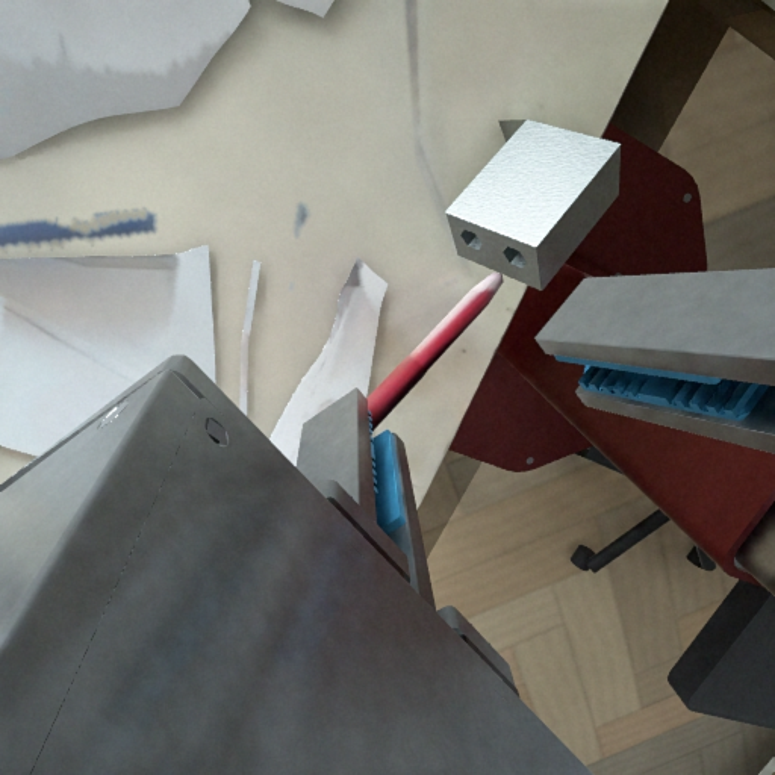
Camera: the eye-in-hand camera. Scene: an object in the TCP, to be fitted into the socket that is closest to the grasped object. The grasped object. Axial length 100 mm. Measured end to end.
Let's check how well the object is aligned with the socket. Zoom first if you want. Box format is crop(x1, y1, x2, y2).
crop(390, 200, 550, 360)
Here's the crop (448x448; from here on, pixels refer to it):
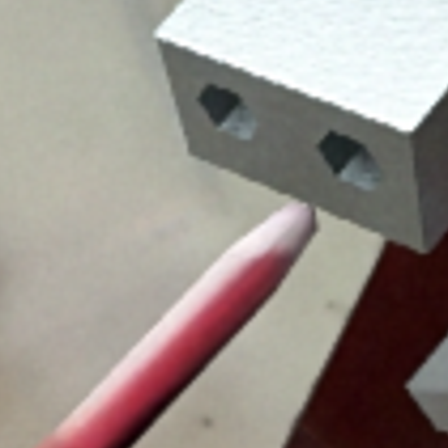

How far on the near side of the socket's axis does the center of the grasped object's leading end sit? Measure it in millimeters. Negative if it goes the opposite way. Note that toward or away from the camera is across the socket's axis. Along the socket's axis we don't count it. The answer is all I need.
0.2

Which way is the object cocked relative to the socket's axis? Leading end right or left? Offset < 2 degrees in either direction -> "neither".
right

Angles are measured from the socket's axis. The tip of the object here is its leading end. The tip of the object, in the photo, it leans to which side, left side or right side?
right

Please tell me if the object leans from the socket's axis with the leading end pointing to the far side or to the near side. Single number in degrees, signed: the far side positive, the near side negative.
4.6

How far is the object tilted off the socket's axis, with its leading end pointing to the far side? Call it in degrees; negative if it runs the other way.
4.6

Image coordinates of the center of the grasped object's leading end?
(314, 206)

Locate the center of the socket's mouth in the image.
(349, 160)

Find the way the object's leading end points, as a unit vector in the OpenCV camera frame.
[0.65, -0.69, 0.31]

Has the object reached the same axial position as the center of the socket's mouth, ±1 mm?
no

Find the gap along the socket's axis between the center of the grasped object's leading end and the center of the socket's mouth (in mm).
8.8

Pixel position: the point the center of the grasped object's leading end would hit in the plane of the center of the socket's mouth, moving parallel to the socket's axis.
(351, 161)

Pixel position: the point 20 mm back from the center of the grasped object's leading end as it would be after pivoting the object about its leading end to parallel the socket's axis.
(225, 312)
